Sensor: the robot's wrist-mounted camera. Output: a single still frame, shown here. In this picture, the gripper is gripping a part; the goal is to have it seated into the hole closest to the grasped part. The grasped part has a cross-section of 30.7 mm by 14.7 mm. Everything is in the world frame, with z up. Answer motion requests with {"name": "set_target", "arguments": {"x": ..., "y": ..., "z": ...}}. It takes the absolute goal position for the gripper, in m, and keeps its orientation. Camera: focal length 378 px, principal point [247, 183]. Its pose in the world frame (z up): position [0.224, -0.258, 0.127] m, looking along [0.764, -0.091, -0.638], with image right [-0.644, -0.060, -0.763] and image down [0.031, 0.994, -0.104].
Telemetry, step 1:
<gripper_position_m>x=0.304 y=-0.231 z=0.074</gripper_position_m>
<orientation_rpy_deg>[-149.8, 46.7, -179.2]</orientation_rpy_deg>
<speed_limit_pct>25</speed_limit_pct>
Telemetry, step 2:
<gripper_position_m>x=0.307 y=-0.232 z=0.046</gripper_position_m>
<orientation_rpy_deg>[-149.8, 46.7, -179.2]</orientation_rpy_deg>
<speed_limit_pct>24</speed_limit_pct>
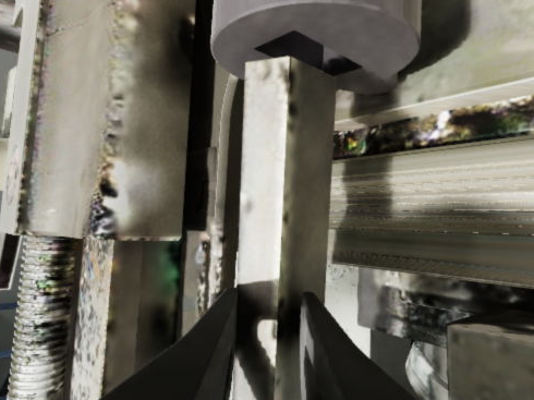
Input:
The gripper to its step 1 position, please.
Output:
{"name": "set_target", "arguments": {"x": 0.304, "y": -0.231, "z": 0.074}}
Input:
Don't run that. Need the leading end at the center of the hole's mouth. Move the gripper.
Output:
{"name": "set_target", "arguments": {"x": 0.305, "y": -0.237, "z": 0.041}}
